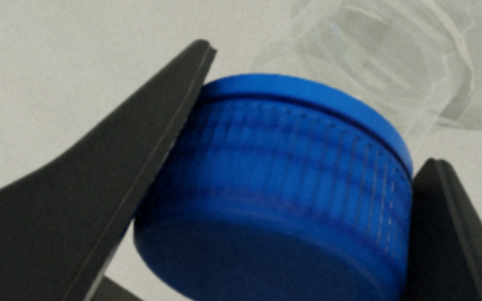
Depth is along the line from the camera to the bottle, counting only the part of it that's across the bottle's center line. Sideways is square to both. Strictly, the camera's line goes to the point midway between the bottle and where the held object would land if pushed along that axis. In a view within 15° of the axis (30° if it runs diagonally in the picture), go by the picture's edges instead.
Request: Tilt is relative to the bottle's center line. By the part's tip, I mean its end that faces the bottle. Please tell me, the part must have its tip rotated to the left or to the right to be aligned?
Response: To the right.
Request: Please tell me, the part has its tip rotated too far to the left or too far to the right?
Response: Too far to the left.
